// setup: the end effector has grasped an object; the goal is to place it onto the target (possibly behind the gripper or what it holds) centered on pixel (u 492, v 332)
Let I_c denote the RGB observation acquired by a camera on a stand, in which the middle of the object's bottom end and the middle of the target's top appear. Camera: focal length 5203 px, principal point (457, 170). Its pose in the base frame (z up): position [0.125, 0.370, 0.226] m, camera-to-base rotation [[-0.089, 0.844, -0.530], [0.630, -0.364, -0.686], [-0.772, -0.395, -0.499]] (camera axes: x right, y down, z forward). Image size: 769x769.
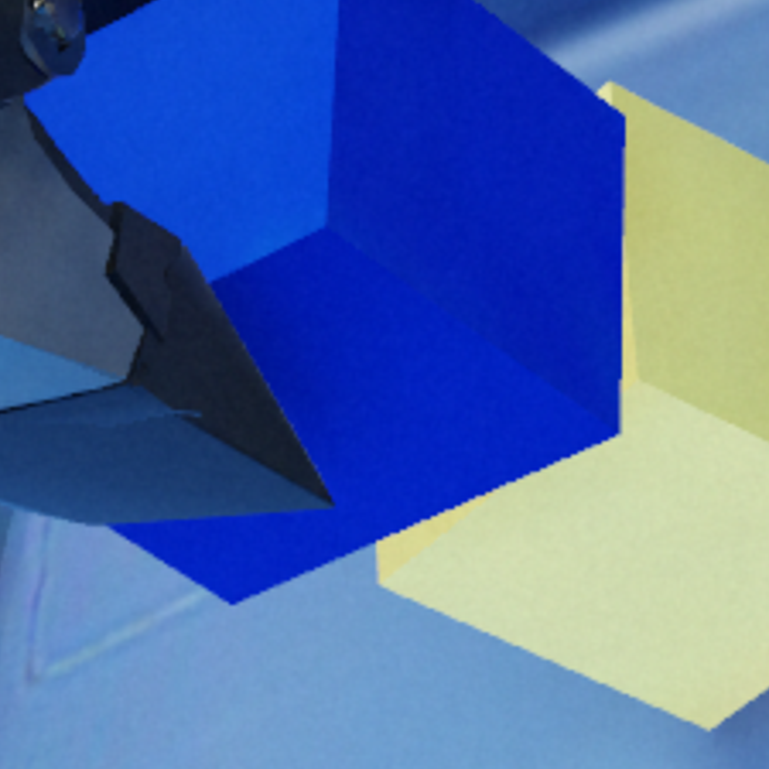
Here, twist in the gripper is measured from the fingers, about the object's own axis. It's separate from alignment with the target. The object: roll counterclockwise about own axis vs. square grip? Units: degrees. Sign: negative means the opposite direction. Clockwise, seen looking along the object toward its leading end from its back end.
0

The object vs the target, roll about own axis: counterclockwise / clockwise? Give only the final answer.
clockwise

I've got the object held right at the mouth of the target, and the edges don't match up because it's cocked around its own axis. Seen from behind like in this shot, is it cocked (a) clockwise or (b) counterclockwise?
a

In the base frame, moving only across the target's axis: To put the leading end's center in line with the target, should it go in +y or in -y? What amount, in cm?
+y, 0.16 cm

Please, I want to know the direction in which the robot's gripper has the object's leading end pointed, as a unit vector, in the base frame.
[0.03, -0.18, -0.98]

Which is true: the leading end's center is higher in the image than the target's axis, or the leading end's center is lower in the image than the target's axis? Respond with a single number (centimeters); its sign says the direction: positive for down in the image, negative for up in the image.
0.39

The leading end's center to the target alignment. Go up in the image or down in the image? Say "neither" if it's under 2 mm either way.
up

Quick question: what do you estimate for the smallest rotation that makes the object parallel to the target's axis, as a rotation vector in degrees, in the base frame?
[10, 1, 0]

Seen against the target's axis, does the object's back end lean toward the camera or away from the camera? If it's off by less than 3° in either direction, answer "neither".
toward

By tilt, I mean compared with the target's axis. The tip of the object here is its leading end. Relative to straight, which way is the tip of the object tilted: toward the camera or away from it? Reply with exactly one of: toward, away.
away
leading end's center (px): (428, 361)
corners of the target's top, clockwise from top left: (361, 288), (610, 79), (637, 379), (375, 586)
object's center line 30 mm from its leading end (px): (137, 159)
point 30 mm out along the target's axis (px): (155, 165)
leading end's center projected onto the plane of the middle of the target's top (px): (474, 384)
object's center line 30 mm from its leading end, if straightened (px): (85, 194)
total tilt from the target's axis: 10°
